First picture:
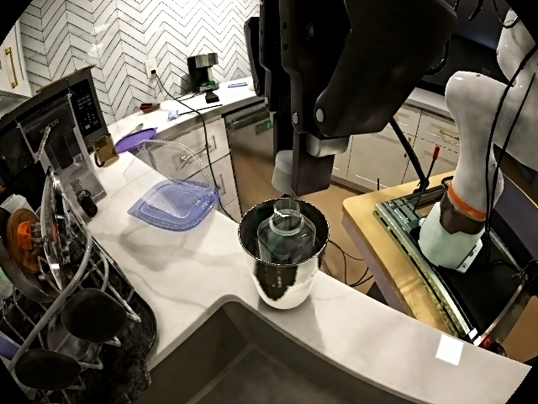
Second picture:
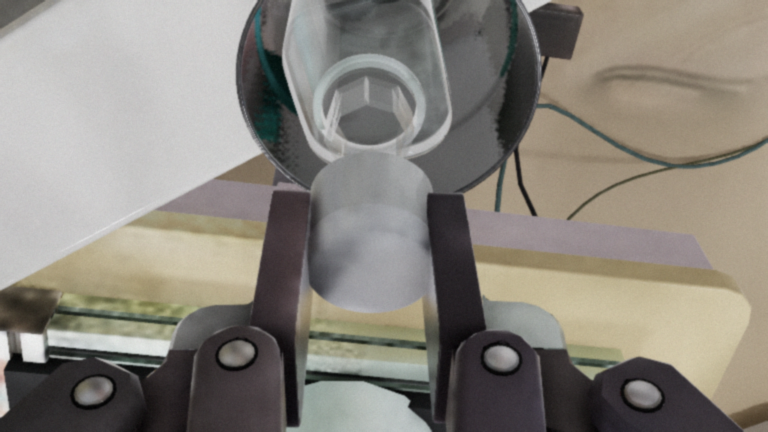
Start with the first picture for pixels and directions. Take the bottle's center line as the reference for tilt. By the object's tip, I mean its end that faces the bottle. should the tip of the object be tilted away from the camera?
yes

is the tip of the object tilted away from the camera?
no

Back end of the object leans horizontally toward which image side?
Right

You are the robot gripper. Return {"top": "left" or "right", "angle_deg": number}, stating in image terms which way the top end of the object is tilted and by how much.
{"top": "right", "angle_deg": 11.4}

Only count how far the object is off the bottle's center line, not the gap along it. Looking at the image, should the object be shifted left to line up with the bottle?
Yes

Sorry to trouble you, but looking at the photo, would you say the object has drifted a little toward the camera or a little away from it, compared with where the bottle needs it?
away

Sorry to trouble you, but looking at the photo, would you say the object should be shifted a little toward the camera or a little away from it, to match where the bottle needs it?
toward
